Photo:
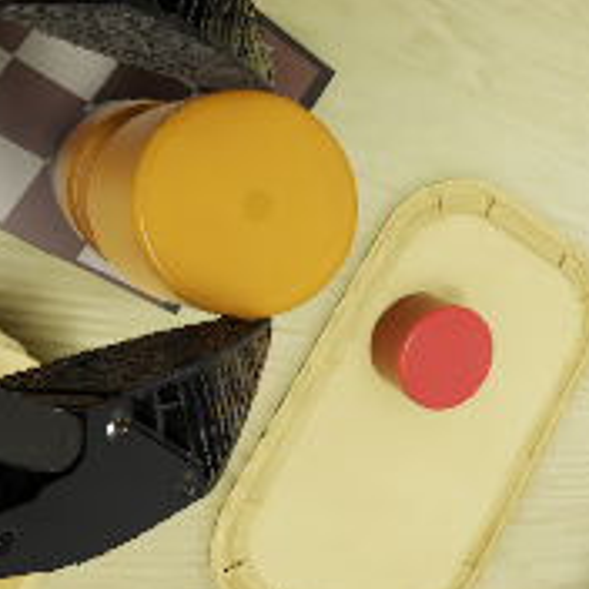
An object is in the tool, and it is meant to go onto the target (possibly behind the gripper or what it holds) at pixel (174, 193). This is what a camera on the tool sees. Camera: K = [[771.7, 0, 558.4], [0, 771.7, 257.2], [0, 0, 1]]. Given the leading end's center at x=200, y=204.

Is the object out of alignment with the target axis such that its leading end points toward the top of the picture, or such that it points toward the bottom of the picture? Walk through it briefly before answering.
Leading end at x=200, y=204
30 mm back along its center line: x=246, y=205
If it were straight, that would be at x=231, y=220
The difference has a component of 12.8 px toward the top of the picture
At about 4.12 px/mm, that's 12.8 / 4.12 = 3.1 mm
Its rear end leans asin(3.1 / 30) = 6° that way, so its leading end points toward the bottom of the picture
Final answer: down
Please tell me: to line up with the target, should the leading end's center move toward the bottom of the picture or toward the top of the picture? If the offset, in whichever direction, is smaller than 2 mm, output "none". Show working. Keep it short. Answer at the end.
Leading end at x=200, y=204, target at x=174, y=193
Gap along the axis ≈ 29.9 mm
Pushed straight on, it lands at x=174, y=192
Its miss has a component of 1.2 px toward the top of the picture
Scale that way ≈ 3.34 px/mm
Offset = 1.2 / 3.34 = 0.4 mm
Final answer: none
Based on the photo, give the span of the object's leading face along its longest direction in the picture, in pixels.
209 px
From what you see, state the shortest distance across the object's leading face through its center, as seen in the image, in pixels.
199 px
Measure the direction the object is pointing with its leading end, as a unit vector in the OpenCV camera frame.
[-0.70, -0.06, 0.71]
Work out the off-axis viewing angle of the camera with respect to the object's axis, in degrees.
20 degrees
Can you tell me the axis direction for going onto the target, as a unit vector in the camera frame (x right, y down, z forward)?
[-0.61, -0.18, 0.77]
